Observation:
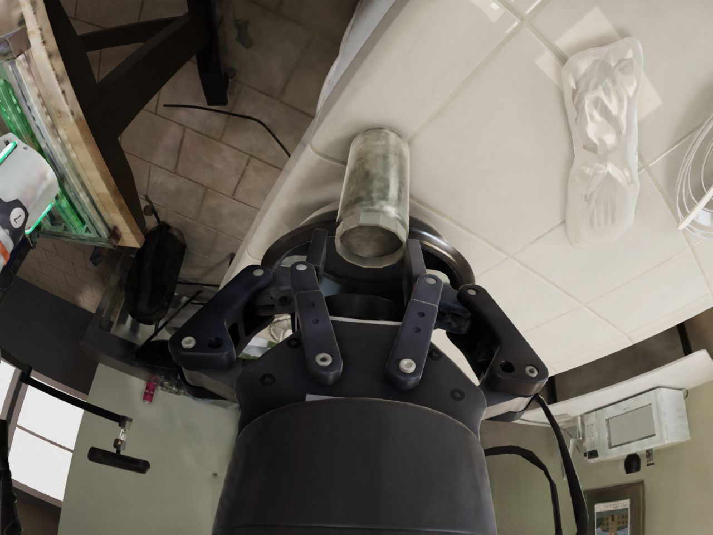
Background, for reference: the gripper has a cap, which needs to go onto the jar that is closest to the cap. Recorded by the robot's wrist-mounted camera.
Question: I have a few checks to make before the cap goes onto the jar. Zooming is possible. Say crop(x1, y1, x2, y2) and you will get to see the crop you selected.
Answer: crop(270, 180, 480, 390)
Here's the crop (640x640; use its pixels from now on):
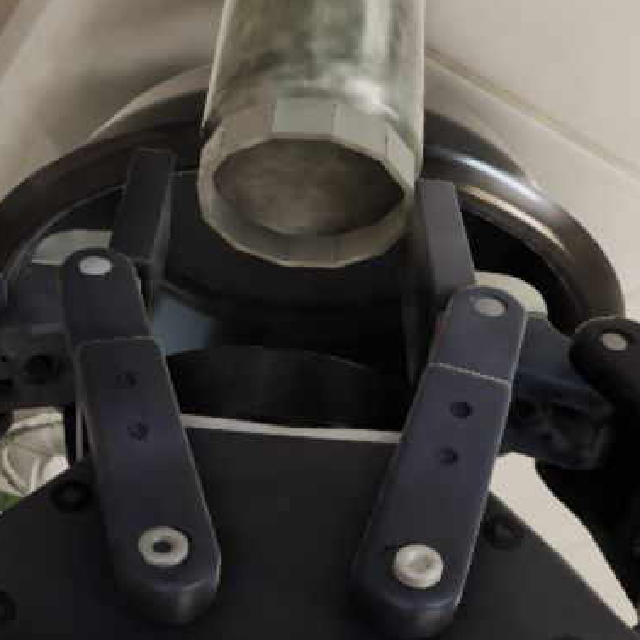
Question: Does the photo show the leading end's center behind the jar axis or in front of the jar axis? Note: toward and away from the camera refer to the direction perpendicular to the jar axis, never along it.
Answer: Behind
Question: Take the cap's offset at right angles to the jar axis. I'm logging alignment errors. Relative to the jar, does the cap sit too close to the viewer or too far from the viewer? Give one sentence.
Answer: It sits too far from the viewer.
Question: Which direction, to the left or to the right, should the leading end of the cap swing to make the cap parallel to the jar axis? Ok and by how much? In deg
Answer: 0.1° left
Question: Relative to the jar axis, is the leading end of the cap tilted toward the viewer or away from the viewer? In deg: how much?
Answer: 8.8° toward
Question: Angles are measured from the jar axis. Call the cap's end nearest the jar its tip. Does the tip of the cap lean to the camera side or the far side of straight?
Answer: It leans to the camera side, by 8.8°.
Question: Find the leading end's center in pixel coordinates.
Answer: (276, 398)
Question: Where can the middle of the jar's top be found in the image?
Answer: (305, 205)
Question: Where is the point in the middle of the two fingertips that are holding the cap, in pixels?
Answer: (288, 204)
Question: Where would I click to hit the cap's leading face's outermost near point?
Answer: (280, 347)
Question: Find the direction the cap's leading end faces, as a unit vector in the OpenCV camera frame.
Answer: [0.10, -0.89, 0.43]
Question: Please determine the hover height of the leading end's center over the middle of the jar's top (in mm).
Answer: 37
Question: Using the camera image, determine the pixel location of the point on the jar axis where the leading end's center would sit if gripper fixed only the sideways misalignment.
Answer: (287, 391)
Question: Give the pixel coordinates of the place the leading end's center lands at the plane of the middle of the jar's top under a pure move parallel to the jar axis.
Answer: (295, 214)
